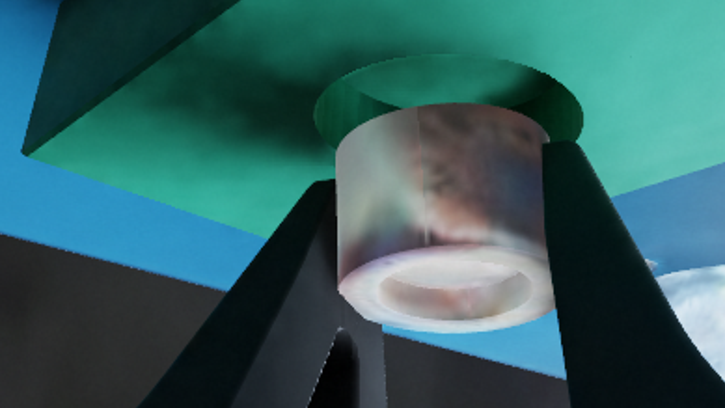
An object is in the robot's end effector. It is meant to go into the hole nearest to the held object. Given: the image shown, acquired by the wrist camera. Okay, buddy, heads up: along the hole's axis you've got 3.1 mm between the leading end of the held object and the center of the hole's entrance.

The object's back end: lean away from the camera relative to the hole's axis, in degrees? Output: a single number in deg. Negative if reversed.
-1
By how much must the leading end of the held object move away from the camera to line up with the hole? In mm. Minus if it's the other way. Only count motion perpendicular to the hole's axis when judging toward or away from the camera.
-1
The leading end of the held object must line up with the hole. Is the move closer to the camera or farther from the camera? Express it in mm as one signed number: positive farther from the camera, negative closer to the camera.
-1
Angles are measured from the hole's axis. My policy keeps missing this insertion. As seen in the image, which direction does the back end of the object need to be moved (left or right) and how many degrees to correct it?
Left, 5 degrees
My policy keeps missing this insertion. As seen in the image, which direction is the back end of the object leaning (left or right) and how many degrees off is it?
Right, 5 degrees
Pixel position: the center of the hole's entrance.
(447, 126)
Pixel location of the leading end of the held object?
(442, 157)
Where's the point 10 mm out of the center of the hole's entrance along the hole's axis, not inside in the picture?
(445, 216)
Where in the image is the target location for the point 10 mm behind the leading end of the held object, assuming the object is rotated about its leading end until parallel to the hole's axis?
(440, 249)
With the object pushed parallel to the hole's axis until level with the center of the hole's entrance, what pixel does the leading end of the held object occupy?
(443, 130)
